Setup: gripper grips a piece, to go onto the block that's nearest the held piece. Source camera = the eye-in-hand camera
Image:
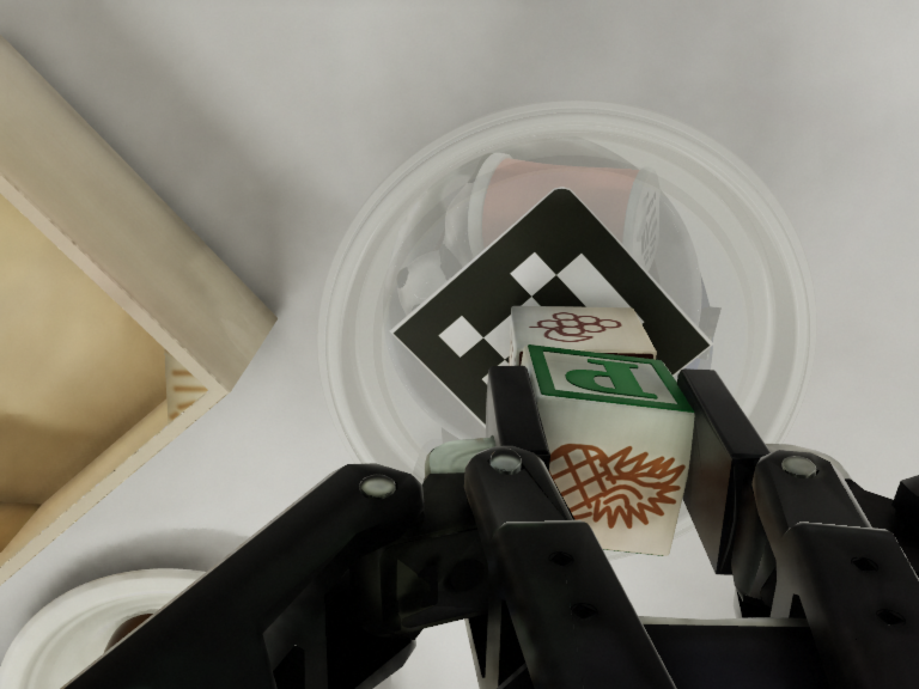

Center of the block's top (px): (582, 413)
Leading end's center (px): (582, 416)
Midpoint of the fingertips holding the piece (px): (597, 412)
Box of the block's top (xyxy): [511, 348, 658, 476]
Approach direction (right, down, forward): [0.02, -0.36, 0.93]
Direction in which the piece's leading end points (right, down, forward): [-0.01, -0.31, 0.95]
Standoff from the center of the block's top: 2 mm
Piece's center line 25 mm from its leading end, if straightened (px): (597, 474)
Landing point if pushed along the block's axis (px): (581, 411)

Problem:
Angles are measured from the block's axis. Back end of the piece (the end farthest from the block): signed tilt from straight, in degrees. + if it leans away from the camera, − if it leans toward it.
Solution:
-2°

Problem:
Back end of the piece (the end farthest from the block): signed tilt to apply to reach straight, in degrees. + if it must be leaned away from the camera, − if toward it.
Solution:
2°

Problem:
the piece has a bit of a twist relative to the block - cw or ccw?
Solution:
cw

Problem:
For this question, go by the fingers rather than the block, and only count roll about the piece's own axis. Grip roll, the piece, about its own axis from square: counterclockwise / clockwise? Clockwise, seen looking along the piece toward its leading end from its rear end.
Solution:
Clockwise

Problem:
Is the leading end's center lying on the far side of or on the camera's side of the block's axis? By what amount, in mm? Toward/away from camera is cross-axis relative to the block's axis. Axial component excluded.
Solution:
Camera's side, 1 mm

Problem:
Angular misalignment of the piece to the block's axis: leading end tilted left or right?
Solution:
Left

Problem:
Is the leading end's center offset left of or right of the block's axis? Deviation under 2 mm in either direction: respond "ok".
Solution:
ok
